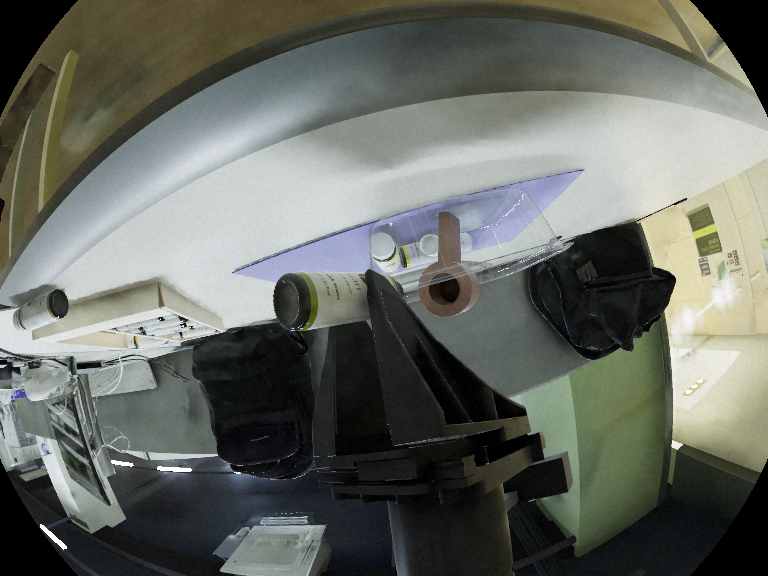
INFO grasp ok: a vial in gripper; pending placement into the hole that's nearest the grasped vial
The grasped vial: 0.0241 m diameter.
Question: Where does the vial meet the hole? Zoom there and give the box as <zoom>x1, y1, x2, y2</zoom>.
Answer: <zoom>170, 140, 480, 450</zoom>
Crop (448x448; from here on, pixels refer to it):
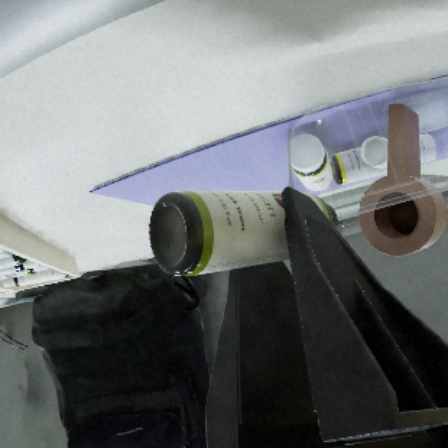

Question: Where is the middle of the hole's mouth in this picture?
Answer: [395, 215]

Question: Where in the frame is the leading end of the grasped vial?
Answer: [320, 222]

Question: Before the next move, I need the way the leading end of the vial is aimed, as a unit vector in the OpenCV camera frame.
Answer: [0.61, -0.03, 0.79]

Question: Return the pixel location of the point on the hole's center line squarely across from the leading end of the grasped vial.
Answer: [331, 220]

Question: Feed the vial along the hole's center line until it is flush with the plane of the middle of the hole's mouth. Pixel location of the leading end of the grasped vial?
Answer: [388, 216]

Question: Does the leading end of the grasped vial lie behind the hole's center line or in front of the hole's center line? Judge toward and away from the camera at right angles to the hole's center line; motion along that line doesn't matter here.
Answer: Behind

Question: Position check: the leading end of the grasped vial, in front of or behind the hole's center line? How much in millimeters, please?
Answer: 5 mm behind

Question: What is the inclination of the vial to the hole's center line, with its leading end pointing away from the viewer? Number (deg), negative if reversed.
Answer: -7
